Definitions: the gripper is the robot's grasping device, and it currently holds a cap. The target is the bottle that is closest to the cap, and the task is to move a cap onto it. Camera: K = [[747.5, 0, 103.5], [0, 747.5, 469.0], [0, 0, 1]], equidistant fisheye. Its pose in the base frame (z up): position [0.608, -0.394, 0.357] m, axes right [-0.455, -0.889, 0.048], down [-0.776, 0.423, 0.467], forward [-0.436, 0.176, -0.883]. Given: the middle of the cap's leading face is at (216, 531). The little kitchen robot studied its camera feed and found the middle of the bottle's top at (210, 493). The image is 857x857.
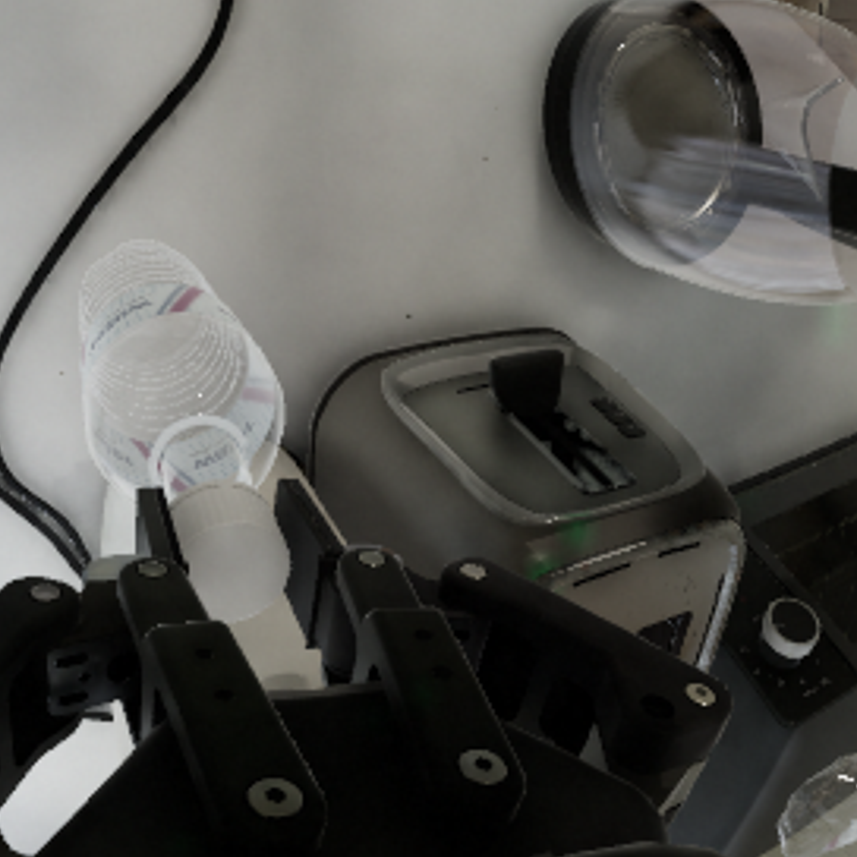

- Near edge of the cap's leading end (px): (199, 483)
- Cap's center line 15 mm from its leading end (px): (228, 568)
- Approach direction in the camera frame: [-0.05, -0.47, 0.88]
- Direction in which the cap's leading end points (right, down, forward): [-0.05, -0.46, 0.89]
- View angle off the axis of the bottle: 32 degrees
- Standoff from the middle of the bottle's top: 19.2 mm
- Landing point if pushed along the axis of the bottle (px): (202, 490)
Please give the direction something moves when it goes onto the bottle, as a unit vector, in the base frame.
[0.00, 0.00, -1.00]
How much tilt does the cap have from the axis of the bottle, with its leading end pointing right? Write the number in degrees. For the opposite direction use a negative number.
0
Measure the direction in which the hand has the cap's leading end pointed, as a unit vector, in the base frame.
[-0.01, 0.01, -1.00]
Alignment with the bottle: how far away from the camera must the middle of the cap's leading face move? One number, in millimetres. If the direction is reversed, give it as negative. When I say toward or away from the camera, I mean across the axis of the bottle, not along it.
1.6
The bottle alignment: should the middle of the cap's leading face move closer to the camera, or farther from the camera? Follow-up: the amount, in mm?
Farther, 1.6 mm
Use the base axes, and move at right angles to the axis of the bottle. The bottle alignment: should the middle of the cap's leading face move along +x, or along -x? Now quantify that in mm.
-x, 1.8 mm
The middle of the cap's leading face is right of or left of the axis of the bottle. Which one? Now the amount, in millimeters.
Left, 1.6 mm
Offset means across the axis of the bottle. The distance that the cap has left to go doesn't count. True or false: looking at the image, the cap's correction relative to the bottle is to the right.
True
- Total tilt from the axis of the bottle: 1 degree
